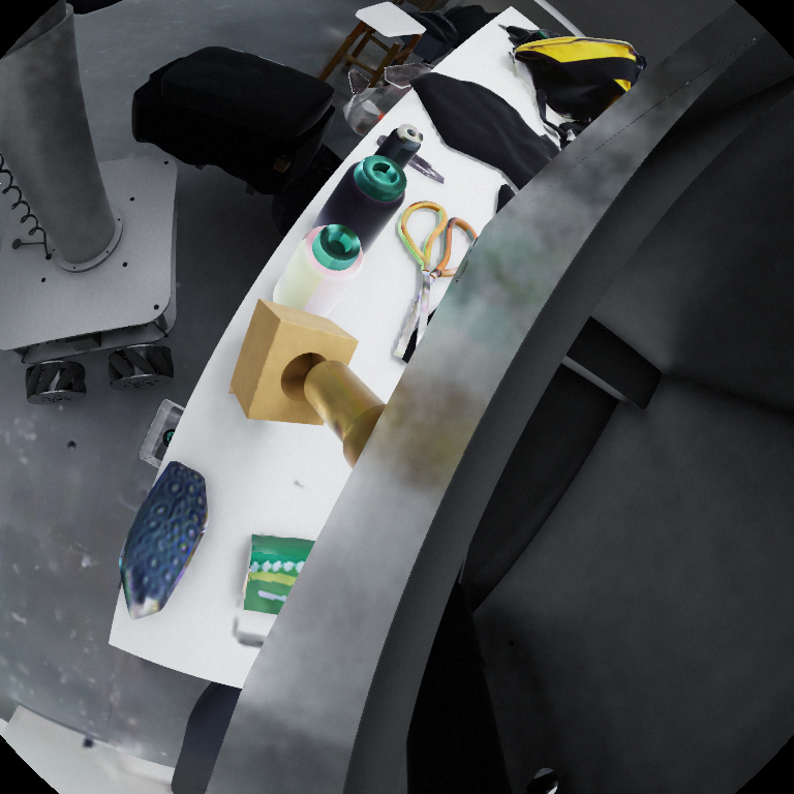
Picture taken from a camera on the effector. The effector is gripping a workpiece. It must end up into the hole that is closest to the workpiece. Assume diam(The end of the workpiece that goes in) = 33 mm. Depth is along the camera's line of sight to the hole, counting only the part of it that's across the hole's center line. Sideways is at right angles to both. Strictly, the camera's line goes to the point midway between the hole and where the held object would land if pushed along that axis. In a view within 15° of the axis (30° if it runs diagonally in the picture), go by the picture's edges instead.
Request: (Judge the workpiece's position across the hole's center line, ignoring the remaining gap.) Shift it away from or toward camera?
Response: Toward
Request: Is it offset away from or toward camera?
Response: Away
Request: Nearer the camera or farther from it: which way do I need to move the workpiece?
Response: Nearer the camera.
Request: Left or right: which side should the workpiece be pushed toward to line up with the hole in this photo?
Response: left
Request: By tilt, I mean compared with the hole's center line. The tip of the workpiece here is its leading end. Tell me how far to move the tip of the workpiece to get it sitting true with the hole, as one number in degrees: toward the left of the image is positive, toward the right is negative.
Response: 1.6°
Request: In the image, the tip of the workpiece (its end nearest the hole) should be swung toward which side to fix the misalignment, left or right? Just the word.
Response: left
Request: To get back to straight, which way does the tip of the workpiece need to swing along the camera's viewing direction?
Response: Toward the camera
